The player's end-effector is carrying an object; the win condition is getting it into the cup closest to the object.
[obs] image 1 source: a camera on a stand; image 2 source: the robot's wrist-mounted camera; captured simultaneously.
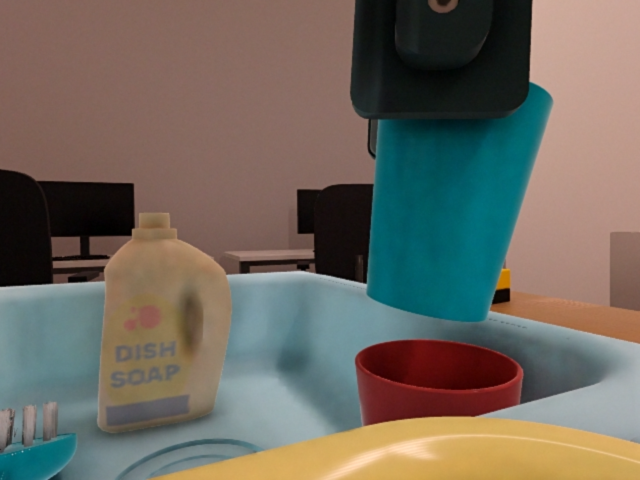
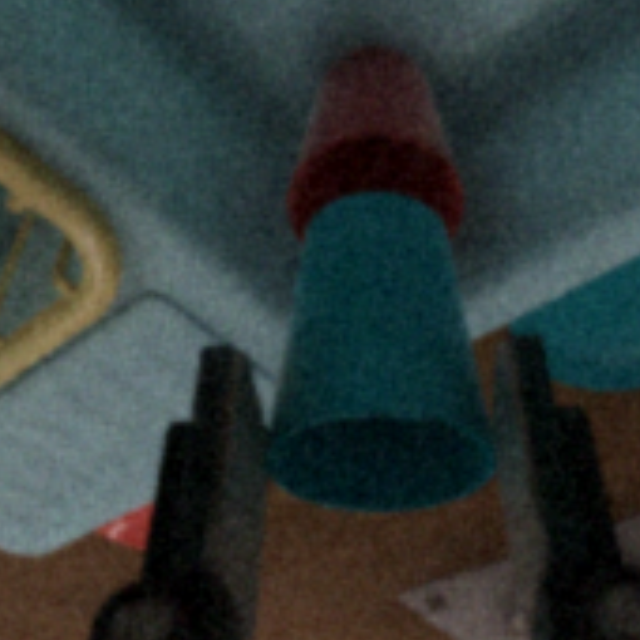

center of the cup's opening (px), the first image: (434, 360)
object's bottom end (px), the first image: (424, 304)
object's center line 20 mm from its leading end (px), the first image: (437, 229)
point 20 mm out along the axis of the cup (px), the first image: (433, 284)
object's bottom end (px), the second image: (375, 240)
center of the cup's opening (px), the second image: (375, 208)
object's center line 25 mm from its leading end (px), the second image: (377, 335)
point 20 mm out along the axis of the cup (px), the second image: (375, 264)
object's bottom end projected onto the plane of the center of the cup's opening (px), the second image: (375, 200)
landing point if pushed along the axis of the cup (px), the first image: (424, 359)
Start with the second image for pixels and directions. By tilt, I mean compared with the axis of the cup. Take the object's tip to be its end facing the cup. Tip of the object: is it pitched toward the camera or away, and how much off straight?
Toward, 10°
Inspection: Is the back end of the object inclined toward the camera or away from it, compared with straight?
The back end is inclined 10° away from the camera.
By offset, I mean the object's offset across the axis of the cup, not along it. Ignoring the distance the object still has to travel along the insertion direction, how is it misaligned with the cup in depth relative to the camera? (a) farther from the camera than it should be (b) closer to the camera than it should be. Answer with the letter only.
b
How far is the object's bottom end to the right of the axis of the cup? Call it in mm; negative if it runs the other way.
0.1
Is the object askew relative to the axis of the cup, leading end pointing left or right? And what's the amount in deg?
0°
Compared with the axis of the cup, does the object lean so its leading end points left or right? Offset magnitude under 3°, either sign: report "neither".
neither
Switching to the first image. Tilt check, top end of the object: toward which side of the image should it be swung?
Left
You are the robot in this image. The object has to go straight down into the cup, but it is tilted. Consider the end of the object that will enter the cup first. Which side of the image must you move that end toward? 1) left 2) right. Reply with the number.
2
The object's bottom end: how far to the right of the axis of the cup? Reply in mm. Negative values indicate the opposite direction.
-2.5
